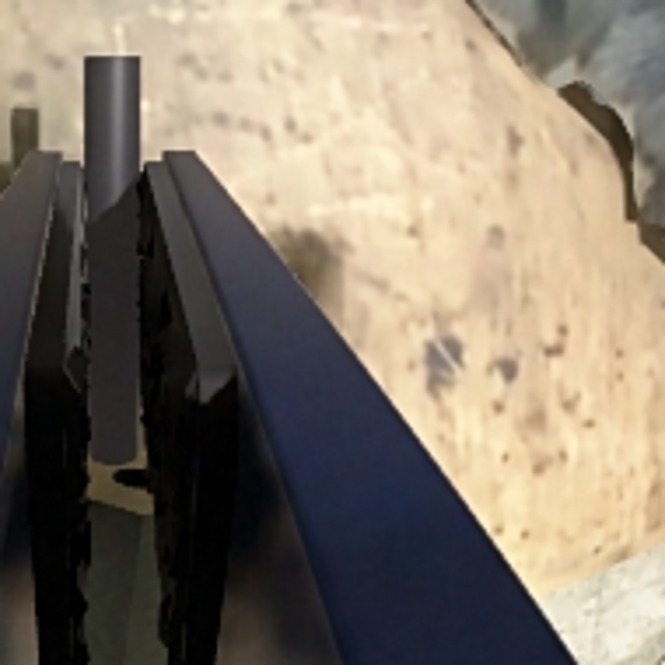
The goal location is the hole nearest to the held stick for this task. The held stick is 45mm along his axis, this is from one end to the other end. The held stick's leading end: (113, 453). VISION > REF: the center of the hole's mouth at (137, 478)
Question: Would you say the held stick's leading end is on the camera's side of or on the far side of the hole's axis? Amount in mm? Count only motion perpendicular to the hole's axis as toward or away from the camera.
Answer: Camera's side, 4.5 mm
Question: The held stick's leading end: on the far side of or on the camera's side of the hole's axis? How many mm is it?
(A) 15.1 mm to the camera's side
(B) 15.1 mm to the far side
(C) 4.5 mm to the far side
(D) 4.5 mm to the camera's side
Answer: D
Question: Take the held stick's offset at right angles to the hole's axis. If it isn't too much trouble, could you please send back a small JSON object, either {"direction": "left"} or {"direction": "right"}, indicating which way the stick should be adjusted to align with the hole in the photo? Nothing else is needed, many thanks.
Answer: {"direction": "right"}
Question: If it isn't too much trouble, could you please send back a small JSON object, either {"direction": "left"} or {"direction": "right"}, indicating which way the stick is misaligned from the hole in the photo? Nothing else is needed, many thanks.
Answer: {"direction": "left"}
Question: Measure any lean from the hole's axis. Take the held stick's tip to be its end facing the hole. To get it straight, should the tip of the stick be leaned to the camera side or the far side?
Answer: Lean it 8° to the camera side.
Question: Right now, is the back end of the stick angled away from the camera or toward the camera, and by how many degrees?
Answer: Toward the camera, 8 degrees
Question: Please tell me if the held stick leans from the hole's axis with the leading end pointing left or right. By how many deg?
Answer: Right, 6 degrees
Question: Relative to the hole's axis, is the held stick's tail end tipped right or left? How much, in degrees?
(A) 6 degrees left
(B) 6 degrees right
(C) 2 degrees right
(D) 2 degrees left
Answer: A
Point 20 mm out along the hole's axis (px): (156, 321)
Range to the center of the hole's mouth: 10.3 cm
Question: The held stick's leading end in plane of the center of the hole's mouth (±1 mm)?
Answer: No
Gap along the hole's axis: 4.7 mm
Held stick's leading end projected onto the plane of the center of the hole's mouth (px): (109, 489)
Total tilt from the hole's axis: 10 degrees
